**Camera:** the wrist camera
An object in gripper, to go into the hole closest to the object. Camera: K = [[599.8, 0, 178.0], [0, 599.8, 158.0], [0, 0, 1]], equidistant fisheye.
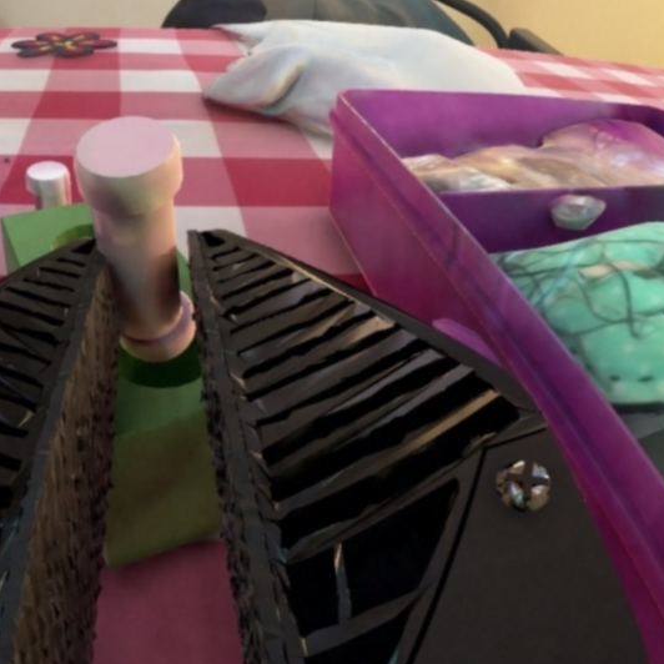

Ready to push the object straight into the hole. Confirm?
Not yet. Swing the object's top 6 degrees right and 15 degrees away from the camera, pivoting on its lower end. Then push it straight in.
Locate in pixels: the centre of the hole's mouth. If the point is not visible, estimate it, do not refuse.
[161, 348]
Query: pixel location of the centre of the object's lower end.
[157, 333]
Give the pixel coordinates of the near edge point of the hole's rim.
[160, 388]
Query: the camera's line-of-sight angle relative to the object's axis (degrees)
34 degrees
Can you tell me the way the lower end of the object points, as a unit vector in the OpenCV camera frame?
[0.06, 0.76, 0.64]
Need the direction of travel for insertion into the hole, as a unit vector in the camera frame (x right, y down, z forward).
[-0.03, 0.91, 0.42]
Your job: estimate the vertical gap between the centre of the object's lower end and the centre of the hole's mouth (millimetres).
2 mm
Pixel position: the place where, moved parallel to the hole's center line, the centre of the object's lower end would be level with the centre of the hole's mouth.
[156, 342]
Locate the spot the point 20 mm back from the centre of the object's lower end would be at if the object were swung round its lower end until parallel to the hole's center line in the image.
[159, 228]
